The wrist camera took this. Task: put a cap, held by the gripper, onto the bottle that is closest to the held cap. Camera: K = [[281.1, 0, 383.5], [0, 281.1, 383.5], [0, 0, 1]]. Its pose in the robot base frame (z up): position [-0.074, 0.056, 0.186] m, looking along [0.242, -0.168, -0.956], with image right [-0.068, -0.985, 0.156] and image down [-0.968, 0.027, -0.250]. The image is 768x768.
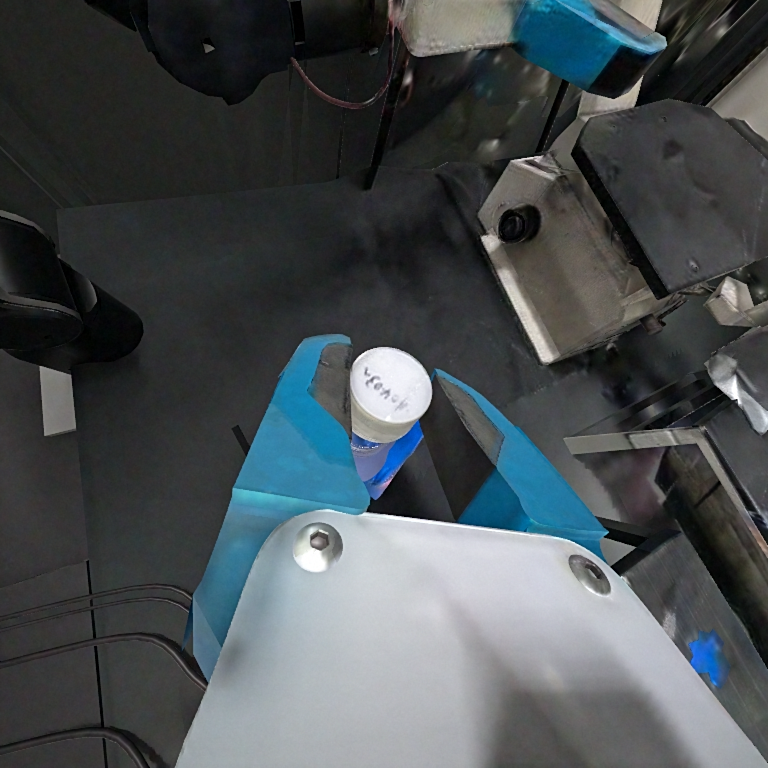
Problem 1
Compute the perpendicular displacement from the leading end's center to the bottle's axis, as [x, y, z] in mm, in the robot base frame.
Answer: [-5.5, 4.8, 0.0]

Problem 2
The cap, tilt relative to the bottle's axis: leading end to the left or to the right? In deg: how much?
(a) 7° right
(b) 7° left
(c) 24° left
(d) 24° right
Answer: b

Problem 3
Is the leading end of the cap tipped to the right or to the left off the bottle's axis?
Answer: Left

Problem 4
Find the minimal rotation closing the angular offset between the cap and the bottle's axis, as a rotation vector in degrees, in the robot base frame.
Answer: [-8, -14, 0]

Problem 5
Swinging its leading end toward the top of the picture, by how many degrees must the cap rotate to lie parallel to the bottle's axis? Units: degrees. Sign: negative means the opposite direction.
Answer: 14

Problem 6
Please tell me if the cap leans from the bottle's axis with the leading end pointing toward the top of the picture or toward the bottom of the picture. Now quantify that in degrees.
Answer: Down, 14°

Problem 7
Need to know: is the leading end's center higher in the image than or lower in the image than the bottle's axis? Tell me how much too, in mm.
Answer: Higher, 6 mm

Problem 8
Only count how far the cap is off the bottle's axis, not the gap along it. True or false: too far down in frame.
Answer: False

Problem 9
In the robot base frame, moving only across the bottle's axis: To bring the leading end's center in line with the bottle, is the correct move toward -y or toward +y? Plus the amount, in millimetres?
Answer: +y, 5 mm

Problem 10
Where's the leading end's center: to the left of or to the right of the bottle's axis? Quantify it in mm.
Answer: Right, 4 mm

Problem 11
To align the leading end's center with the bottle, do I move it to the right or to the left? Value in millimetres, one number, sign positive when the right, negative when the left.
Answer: -4
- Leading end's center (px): (378, 404)
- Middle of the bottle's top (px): (366, 419)
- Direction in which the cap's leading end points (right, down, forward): [-0.28, 0.47, 0.84]
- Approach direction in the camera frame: [-0.16, 0.25, 0.96]

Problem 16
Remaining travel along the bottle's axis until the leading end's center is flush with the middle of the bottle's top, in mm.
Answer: Hard to tell when looking along the axis: roughly 2 to 18 mm. A look from the side would settle it.
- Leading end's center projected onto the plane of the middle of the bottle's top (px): (374, 409)
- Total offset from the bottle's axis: 7 mm
